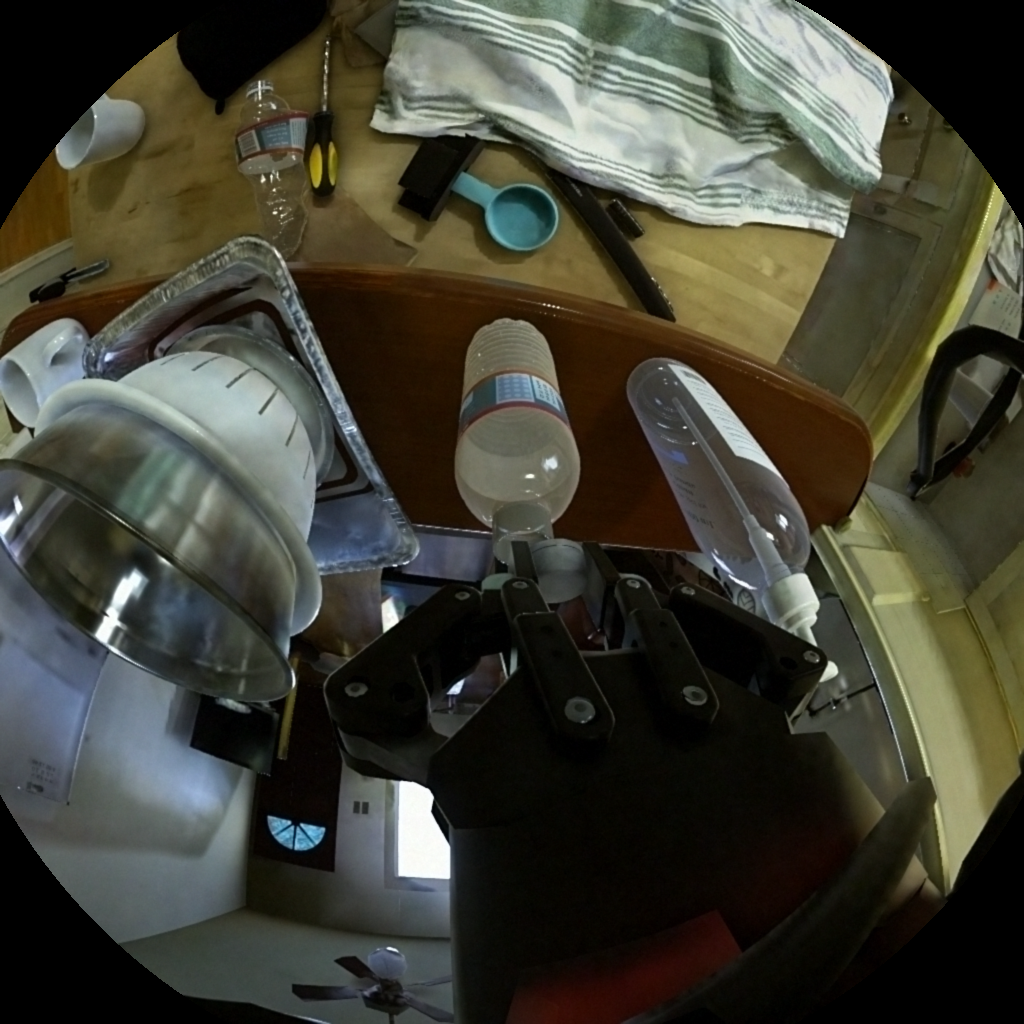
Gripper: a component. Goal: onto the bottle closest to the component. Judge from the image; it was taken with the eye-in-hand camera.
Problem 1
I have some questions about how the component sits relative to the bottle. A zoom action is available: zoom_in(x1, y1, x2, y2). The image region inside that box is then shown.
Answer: zoom_in(450, 460, 630, 640)
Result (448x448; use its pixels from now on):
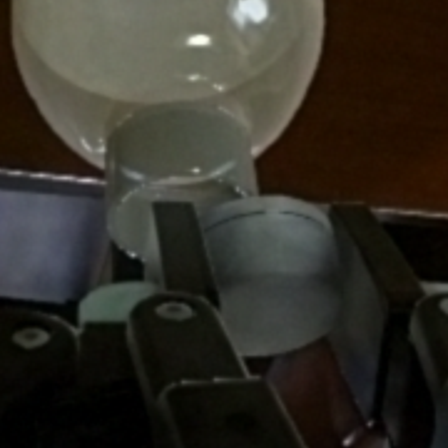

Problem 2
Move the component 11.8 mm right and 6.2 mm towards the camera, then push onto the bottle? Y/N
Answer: No. That move goes the wrong way. Move the component 11.8 mm left and 6.2 mm towards the camera. Then push it straight on.
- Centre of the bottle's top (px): (183, 220)
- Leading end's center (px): (256, 243)
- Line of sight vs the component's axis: 53°
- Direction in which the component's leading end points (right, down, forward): [-0.06, -0.71, 0.70]
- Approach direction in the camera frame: [-0.04, -0.72, 0.69]
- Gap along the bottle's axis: 1.8 mm
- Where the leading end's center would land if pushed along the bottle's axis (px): (255, 235)
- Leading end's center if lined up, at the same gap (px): (184, 229)
